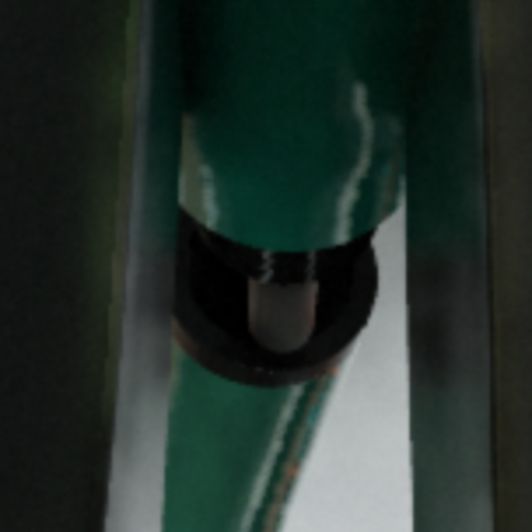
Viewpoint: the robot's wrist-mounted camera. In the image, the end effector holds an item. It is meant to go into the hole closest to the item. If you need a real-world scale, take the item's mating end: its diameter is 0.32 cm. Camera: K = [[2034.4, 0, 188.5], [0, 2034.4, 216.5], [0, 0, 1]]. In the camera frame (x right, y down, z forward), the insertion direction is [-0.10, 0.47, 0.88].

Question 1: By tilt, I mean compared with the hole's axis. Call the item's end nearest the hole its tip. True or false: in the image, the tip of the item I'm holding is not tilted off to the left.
True

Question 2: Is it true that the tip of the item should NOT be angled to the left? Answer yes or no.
no

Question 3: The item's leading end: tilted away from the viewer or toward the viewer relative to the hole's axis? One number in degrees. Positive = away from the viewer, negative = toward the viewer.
6.8

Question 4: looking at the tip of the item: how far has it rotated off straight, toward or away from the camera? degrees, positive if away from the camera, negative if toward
+6.8°

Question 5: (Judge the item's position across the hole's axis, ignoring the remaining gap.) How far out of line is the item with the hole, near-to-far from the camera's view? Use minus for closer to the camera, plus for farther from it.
-3.1 mm

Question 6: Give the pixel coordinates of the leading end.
x=281, y=322

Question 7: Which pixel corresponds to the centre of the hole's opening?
x=269, y=268

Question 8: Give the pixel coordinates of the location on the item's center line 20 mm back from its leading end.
x=288, y=151

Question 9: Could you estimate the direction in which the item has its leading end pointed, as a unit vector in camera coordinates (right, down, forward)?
[0.03, 0.39, 0.92]

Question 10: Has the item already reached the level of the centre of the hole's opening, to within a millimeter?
yes

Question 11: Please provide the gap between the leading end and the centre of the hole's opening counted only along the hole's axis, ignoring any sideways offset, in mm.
0.8

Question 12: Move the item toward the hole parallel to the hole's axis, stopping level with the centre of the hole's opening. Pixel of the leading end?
x=279, y=329

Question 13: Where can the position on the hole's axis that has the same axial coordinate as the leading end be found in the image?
x=271, y=261

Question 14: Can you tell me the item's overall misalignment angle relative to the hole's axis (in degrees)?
8.7
